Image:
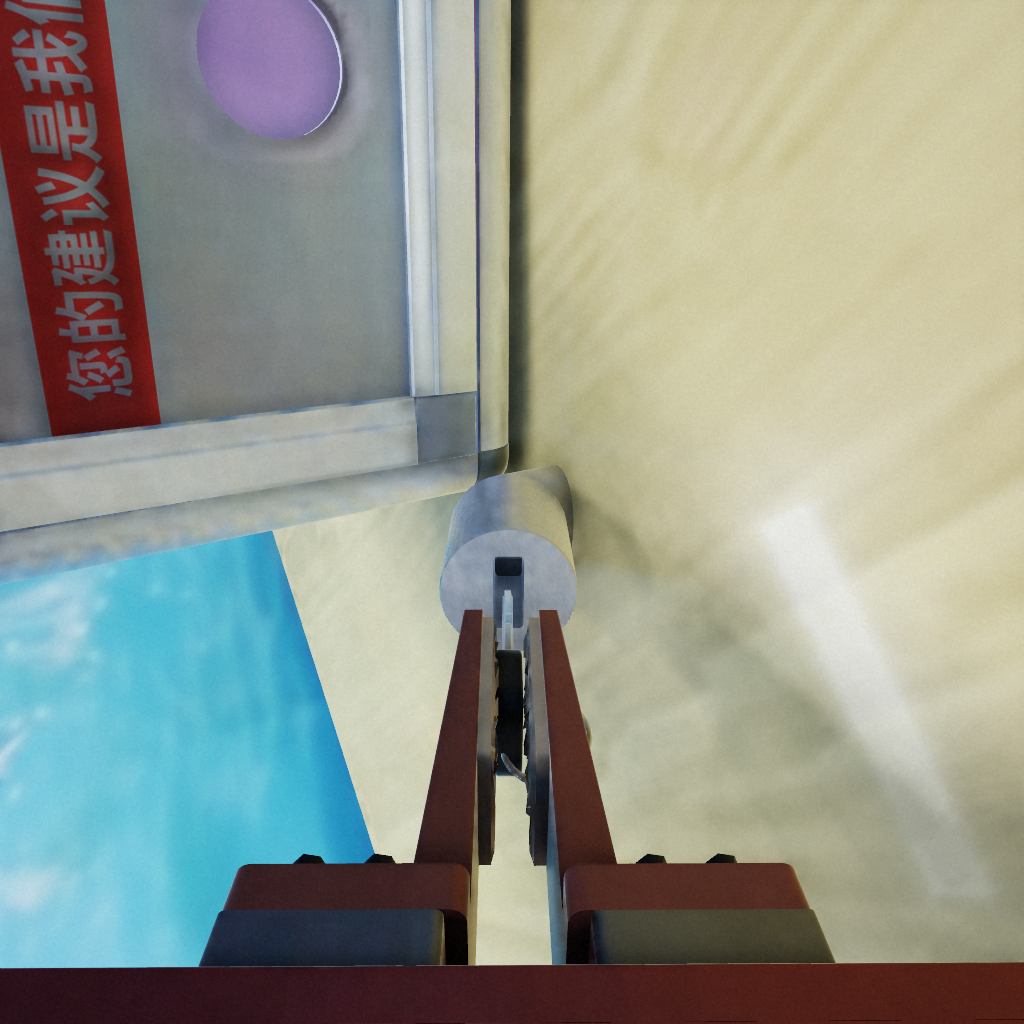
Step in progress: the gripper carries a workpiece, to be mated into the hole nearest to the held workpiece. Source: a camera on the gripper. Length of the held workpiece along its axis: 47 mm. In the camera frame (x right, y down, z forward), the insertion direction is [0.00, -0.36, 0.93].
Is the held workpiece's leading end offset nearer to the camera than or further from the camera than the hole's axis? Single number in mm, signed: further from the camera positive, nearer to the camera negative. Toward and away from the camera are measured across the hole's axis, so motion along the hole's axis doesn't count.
-0.6

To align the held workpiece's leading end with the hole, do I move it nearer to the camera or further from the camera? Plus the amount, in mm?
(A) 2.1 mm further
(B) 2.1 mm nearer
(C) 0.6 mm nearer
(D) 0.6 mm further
D

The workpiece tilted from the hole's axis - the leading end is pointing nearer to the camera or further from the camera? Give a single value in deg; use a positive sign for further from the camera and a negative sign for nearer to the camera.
-13
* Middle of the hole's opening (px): (508, 593)
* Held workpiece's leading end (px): (507, 591)
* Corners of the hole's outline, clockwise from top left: (492, 556), (524, 556), (523, 628), (493, 627)
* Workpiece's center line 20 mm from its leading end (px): (507, 654)
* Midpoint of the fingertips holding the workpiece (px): (510, 664)
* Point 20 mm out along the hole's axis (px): (508, 638)
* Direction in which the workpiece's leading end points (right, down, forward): [-0.01, -0.55, 0.83]
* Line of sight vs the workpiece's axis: 39 deg

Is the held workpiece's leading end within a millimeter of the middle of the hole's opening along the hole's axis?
Yes
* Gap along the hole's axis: 0.3 mm
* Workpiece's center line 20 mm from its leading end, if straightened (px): (507, 636)
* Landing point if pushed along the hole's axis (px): (507, 590)
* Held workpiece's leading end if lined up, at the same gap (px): (508, 593)
